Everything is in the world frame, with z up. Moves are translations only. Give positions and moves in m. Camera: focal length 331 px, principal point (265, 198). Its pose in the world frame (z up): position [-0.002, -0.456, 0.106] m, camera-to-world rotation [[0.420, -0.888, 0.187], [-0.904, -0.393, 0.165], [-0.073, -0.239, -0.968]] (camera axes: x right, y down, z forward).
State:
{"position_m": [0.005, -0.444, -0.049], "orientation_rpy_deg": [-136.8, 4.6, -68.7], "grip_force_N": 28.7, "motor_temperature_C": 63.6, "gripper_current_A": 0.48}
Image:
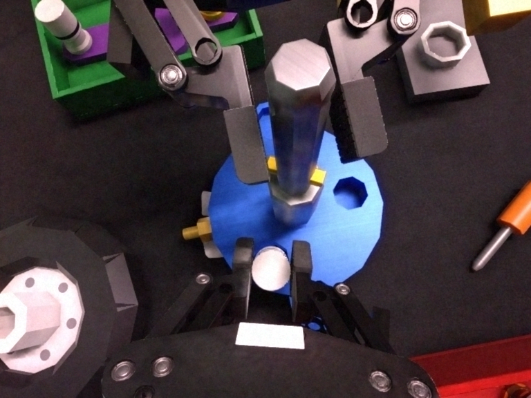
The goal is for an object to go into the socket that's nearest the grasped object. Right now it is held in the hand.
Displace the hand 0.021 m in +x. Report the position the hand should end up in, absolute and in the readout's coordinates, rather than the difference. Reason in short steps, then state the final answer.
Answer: Now at [0.005, -0.444, -0.049]
Move by [0.021, 0.000, 0.000]
x: 0.005 + 0.021 = 0.026
y: -0.444 + 0.000 = -0.444
z: -0.049 + 0.000 = -0.049
=> [0.026, -0.444, -0.049]
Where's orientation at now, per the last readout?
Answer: [-136.8, 4.6, -68.7]
